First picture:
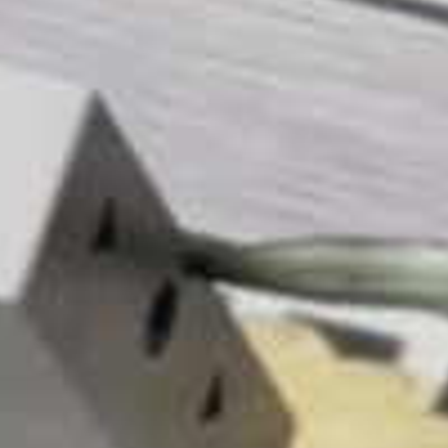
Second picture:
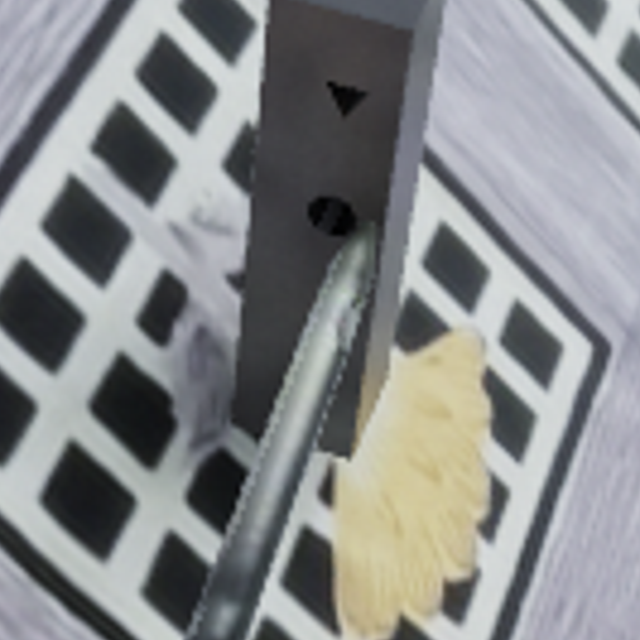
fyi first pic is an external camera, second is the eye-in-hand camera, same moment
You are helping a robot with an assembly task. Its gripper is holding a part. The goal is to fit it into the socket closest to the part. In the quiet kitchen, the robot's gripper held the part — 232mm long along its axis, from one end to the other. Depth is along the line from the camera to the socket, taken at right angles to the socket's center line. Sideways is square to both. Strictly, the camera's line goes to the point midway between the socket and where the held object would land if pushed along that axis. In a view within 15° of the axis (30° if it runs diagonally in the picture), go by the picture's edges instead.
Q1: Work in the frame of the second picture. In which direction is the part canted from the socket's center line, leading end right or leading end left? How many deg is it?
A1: left, 1°

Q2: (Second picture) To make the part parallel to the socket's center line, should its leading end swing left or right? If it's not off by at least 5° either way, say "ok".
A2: ok

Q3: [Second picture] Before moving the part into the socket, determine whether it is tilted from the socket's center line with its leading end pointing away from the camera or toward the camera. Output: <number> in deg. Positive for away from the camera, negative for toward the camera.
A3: +15

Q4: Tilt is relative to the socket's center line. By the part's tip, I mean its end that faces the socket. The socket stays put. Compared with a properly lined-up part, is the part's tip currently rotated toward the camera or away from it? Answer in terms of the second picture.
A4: The tip is rotated 15° away from the camera.

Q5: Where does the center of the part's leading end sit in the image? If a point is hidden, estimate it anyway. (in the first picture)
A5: [186, 263]

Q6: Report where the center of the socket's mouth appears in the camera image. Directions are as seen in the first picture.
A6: [161, 319]

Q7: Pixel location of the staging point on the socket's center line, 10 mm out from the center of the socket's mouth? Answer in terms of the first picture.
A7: [263, 344]

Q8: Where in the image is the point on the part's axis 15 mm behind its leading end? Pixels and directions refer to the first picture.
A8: [331, 271]

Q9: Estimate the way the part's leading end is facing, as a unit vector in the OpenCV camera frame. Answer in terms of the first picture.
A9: [-0.87, -0.08, 0.49]

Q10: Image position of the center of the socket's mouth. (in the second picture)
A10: [332, 216]

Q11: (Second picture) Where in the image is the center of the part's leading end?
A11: [368, 227]

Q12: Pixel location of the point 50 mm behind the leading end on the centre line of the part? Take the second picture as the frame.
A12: [298, 401]

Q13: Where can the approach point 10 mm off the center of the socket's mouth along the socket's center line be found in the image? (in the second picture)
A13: [310, 260]

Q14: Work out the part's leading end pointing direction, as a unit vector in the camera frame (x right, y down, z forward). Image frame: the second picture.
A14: [0.17, -0.51, 0.84]

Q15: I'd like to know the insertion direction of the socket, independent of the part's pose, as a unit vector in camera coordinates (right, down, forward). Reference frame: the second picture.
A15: [0.29, -0.68, 0.67]

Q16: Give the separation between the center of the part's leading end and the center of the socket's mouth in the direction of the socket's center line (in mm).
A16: 1 mm

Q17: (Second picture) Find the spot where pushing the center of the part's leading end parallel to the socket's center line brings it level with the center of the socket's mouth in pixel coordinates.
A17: [369, 224]

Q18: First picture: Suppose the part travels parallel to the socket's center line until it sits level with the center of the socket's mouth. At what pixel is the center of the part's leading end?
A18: [180, 261]

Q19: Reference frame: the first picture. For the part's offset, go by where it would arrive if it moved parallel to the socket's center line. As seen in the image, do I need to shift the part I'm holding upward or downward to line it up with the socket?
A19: downward

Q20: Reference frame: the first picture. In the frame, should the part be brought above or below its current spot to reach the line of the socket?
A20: Below
